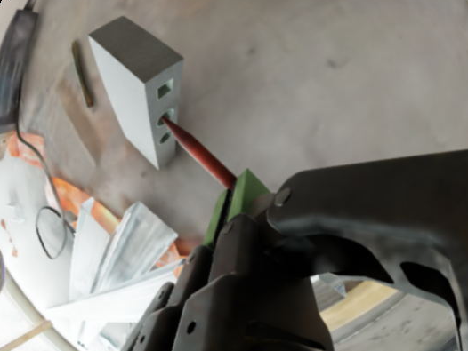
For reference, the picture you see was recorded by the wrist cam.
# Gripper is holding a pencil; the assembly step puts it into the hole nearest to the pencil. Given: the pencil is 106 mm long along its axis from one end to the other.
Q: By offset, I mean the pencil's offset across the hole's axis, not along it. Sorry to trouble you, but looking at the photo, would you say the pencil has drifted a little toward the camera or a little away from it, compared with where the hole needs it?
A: toward

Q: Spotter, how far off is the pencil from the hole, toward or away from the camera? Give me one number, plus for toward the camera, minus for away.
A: +5 mm
